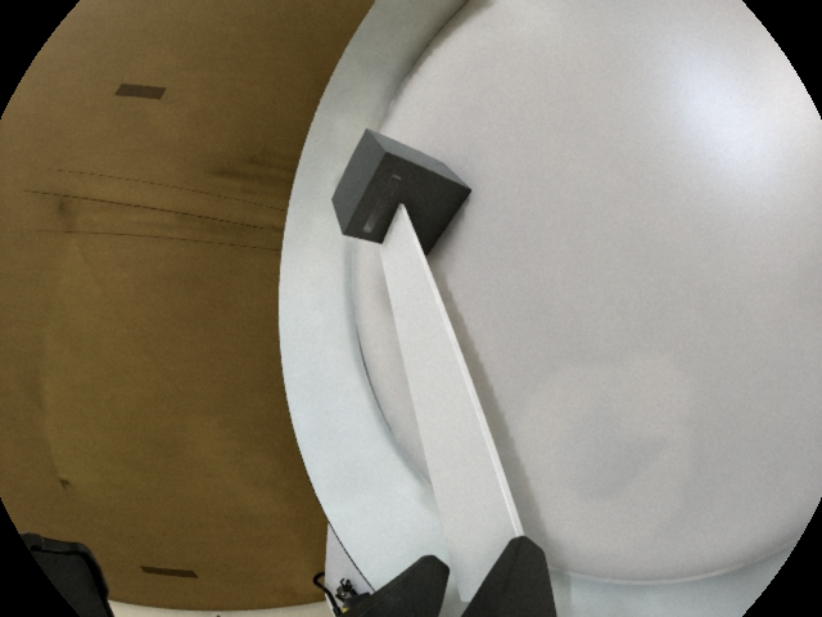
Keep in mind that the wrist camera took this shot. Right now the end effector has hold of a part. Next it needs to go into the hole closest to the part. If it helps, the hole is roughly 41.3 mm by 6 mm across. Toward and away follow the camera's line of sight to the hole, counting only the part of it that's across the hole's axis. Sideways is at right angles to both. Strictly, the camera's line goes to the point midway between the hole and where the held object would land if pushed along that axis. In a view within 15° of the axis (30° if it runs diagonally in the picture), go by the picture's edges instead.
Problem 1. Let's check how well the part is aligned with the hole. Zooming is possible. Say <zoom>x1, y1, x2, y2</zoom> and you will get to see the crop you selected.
<zoom>280, 160, 580, 460</zoom>
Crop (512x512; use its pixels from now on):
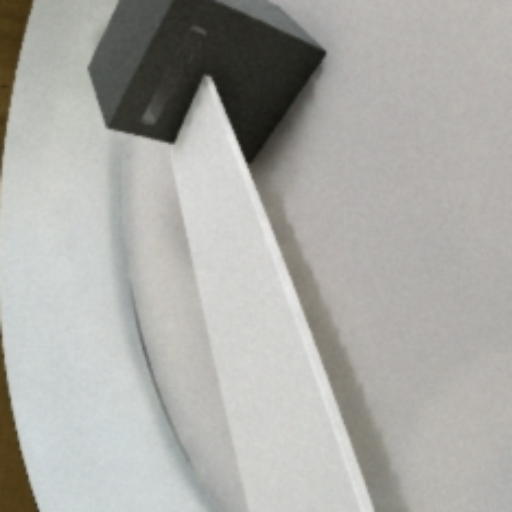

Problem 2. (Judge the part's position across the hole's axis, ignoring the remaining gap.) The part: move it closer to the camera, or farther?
Closer

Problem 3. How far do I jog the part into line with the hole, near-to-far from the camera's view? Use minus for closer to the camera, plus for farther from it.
-19.6 mm

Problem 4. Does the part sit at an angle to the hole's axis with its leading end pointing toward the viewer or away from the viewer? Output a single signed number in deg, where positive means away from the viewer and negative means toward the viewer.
+9

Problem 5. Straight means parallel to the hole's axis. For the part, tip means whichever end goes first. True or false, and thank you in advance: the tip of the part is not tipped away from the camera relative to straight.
False

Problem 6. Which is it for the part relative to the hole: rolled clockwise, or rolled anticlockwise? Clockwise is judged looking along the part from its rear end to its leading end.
Anticlockwise

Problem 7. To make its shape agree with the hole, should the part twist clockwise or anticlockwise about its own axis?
Clockwise

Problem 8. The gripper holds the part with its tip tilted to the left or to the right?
The tip is tilted to the right.

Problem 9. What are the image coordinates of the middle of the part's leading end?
(189, 115)

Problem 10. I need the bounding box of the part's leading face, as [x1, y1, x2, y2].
[169, 74, 211, 154]

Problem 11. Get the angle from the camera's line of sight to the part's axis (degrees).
31°

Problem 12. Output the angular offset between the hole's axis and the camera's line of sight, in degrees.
34°

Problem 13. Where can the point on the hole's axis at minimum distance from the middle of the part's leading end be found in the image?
(172, 79)

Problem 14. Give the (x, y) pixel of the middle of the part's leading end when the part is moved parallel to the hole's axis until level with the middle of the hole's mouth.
(188, 114)
